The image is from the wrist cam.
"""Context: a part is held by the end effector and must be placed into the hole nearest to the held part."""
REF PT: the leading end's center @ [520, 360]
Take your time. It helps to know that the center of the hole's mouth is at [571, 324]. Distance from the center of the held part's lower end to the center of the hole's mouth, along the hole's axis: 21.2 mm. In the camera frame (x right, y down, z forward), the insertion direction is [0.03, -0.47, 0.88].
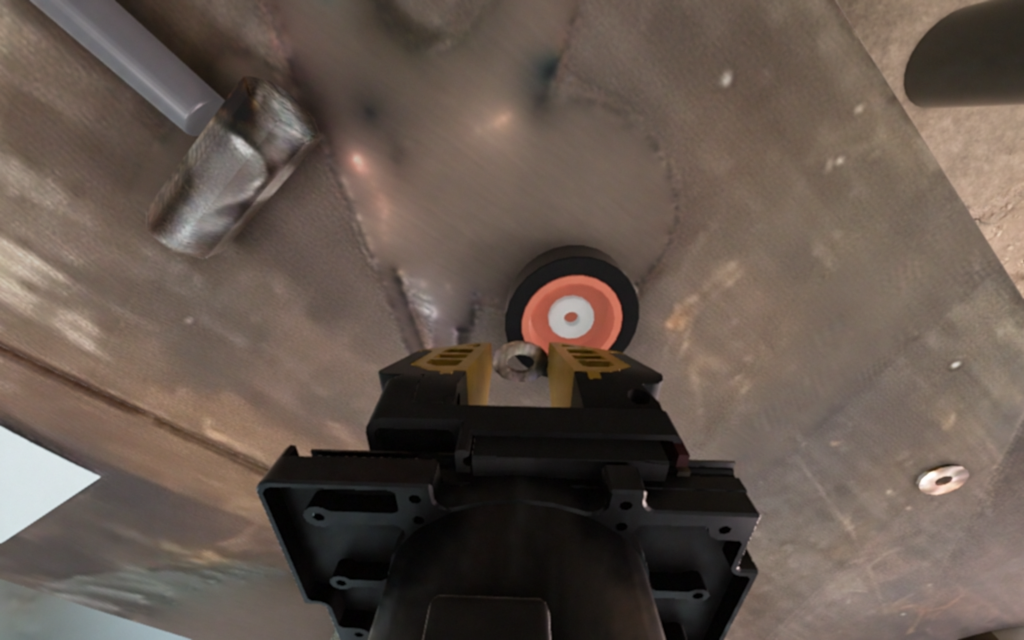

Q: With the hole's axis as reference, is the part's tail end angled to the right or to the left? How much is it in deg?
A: 2 deg left
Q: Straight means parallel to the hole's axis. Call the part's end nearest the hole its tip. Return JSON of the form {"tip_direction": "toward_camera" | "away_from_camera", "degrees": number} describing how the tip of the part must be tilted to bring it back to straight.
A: {"tip_direction": "away_from_camera", "degrees": 12}
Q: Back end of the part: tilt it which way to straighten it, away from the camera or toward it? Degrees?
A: Toward the camera, 12°
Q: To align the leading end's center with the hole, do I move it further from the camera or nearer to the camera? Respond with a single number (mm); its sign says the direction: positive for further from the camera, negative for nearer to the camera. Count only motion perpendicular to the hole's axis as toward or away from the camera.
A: -4.5
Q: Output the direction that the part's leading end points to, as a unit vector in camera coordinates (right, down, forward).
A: [0.03, -0.65, 0.76]
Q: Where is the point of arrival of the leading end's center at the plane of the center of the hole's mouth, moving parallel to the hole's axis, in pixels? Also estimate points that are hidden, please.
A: [521, 337]
